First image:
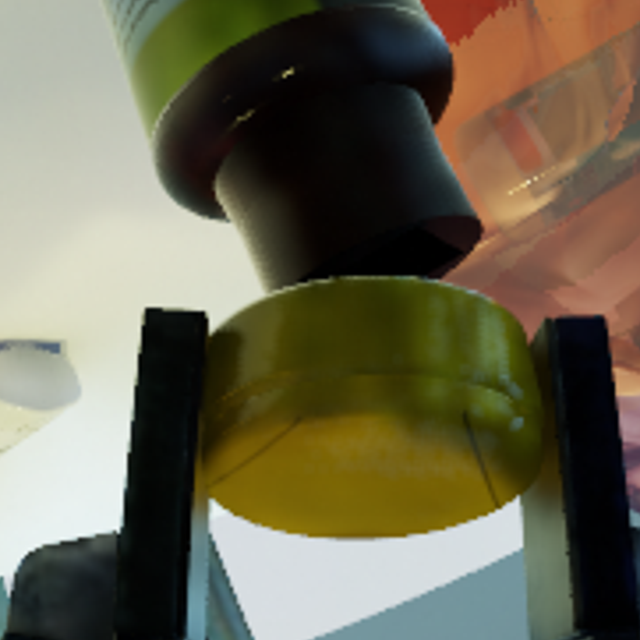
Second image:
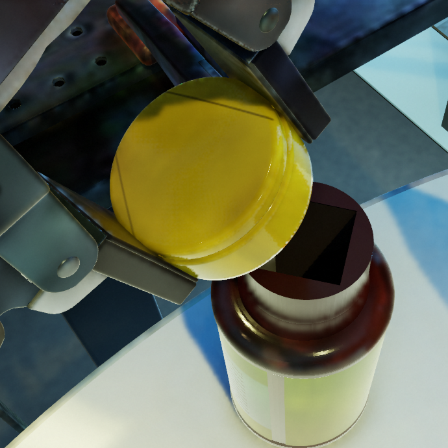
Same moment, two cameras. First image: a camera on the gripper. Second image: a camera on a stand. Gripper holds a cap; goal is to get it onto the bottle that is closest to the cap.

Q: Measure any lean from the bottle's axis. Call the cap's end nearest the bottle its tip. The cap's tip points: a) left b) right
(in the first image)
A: b

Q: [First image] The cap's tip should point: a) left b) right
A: a

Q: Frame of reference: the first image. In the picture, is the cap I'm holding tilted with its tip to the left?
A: No

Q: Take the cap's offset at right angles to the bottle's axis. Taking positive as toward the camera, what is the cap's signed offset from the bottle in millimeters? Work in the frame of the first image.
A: +15.9 mm

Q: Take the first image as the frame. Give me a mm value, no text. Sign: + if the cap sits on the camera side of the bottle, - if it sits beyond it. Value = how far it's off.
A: 15.9

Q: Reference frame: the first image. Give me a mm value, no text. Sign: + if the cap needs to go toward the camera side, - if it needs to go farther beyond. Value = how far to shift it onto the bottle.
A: -15.9

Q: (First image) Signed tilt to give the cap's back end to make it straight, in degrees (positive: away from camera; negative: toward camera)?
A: +18°

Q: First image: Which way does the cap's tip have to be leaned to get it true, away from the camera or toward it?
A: Toward

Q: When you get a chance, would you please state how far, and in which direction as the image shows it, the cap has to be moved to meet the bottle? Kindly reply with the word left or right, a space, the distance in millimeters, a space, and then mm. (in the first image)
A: right 6.8 mm

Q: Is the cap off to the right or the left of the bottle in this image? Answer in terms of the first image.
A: The left

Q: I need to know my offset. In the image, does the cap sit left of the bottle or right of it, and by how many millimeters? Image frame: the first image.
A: Left of it, 6.8 mm
